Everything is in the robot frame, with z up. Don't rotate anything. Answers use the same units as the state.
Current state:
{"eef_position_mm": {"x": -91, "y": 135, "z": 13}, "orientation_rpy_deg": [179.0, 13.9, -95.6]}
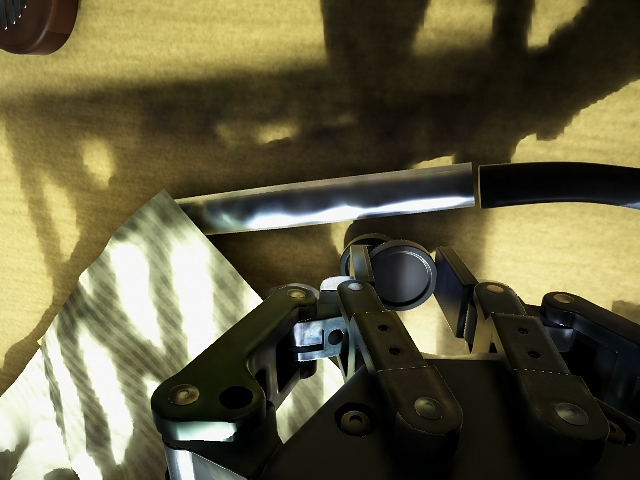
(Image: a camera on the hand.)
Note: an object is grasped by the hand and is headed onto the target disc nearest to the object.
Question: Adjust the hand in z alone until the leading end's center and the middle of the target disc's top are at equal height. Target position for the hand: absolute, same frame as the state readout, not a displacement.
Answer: {"x": -91, "y": 135, "z": 7}
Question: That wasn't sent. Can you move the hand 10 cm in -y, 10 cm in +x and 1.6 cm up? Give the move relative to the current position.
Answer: {"x": 100, "y": -100, "z": 16}
